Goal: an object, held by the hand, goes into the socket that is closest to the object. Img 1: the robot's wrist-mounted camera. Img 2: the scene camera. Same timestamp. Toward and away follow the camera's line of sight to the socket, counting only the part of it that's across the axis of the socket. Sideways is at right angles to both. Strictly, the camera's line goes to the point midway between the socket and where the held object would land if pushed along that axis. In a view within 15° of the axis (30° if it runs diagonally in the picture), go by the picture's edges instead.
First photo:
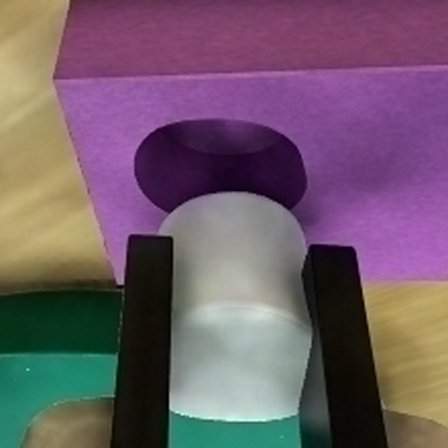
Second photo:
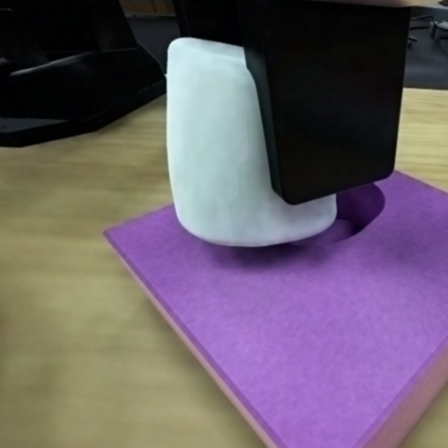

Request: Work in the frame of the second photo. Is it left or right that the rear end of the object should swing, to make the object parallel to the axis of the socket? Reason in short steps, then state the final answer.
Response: Leading end at (260, 217)
10 mm back along its center line: (262, 170)
If it were straight, that would be at (247, 173)
The difference has a component of 14.4 px right
At about 5.78 px/mm, that's 14.4 / 5.78 = 2.5 mm
Its rear end leans asin(2.5 / 10) = 14° that way, so its leading end points left
Answer: Left
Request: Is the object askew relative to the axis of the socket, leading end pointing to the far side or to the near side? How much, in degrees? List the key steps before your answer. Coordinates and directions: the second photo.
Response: Leading end at (260, 217)
10 mm back along its center line: (262, 170)
If it were straight, that would be at (247, 173)
The difference has a component of 2.3 px to the far side
At about 2.54 px/mm, that's 2.3 / 2.54 = 0.9 mm
Its rear end leans asin(0.9 / 10) = 5° that way, so its leading end points to the near side
Answer: 5° to the near side
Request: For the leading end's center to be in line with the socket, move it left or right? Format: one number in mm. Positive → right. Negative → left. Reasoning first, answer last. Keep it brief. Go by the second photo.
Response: Leading end at (260, 217), socket at (319, 201)
Gap along the axis ≈ 4.2 mm
Pushed straight in, it lands at (265, 233)
Its miss has a component of 60.0 px left
Scale that way ≈ 4.62 px/mm
Offset = 60.0 / 4.62 = 13.0 mm
Answer: 13.0
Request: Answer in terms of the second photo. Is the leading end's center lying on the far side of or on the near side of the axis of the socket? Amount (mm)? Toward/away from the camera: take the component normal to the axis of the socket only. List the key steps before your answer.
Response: The second photo: leading end at (260, 217), socket at (319, 201)
The first photo: leading end at (230, 246), socket at (218, 176)
Let g be the gap along the axis, d the offset away from the second photo's camera, and s the offset to the right in the second photo
s ≈ -13.0 mm
In the second photo it looks -1.9 mm out along the axis: 0.84 g + 0.54 d + 0.05 s = -1.9
In the first photo it looks 2.3 mm across the axis (right is positive): -0.9 d + 0.43 s = 2.3
Solving: g = 4.1 mm, d = -8.8 mm
Answer: 8.8 mm to the near side
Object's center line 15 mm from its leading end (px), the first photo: (232, 307)
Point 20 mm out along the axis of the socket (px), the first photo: (217, 279)
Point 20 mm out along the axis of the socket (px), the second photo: (308, 117)
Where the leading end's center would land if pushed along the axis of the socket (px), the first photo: (230, 226)
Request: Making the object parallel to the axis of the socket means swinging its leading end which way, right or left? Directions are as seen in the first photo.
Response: Right
